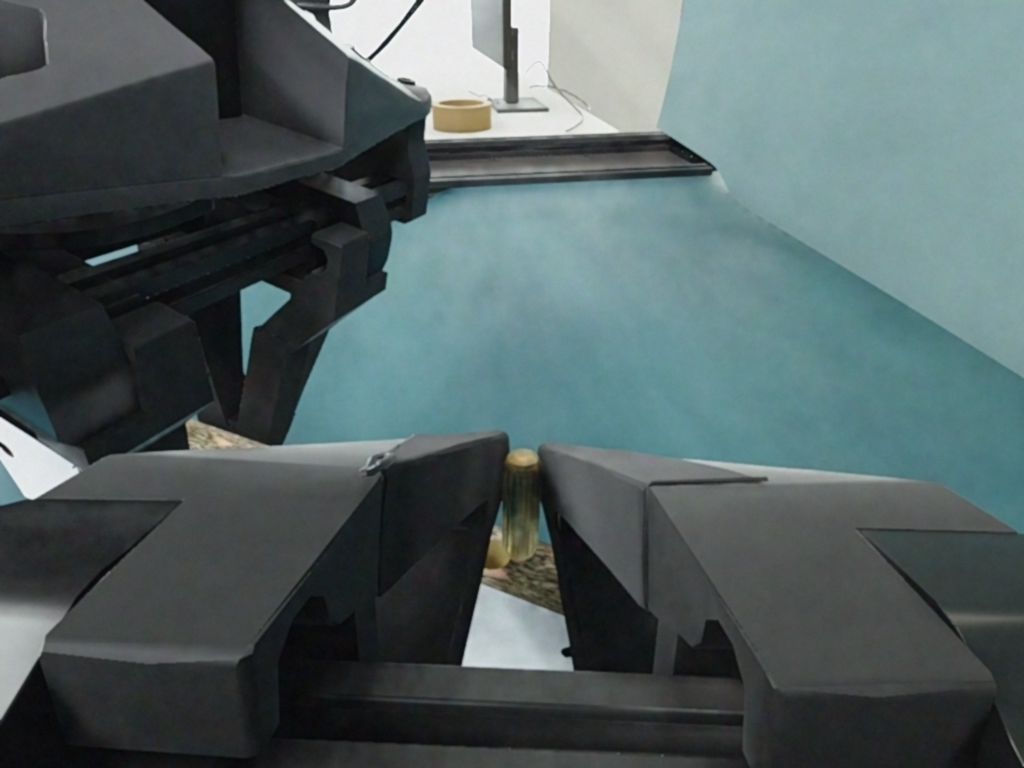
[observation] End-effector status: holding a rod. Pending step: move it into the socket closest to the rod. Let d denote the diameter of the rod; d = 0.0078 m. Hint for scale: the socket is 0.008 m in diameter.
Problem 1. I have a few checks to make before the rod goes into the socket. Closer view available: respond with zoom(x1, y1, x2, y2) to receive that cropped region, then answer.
zoom(420, 390, 600, 570)
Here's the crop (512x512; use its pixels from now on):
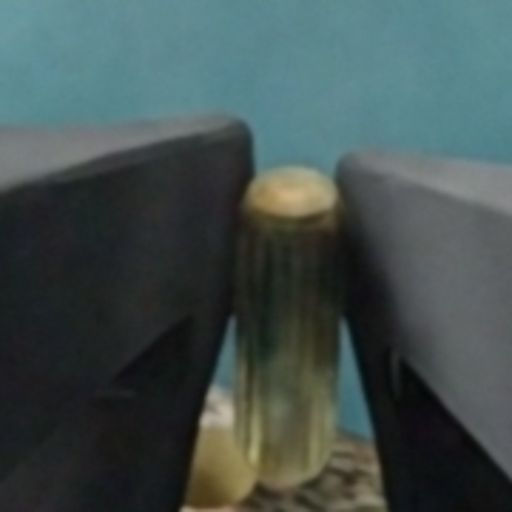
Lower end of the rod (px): (283, 458)
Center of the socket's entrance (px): (204, 468)
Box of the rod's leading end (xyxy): [236, 425, 330, 493]
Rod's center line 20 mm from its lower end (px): (290, 245)
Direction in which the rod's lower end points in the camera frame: [-0.02, 0.89, 0.46]
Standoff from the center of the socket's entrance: 1 mm
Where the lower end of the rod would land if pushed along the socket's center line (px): (283, 471)
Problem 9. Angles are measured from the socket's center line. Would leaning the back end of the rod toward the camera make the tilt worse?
No
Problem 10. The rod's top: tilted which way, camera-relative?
Away from the camera.
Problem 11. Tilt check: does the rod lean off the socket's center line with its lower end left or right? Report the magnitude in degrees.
Left, 1.1°
